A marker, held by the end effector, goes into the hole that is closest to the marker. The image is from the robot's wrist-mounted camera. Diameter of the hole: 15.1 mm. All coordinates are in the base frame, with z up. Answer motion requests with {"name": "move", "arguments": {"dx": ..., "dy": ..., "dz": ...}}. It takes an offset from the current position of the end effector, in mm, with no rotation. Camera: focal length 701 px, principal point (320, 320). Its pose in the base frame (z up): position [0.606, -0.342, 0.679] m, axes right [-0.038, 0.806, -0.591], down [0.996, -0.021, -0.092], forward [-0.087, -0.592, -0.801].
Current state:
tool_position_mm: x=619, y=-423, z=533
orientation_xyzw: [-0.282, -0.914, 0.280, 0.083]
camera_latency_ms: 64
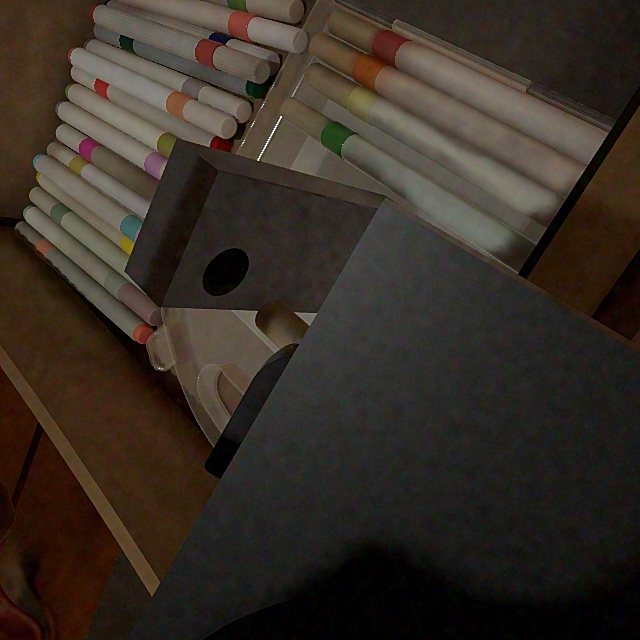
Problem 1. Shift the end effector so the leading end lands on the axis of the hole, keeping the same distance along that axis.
{"name": "move", "arguments": {"dx": -3, "dy": 2, "dz": 9}}
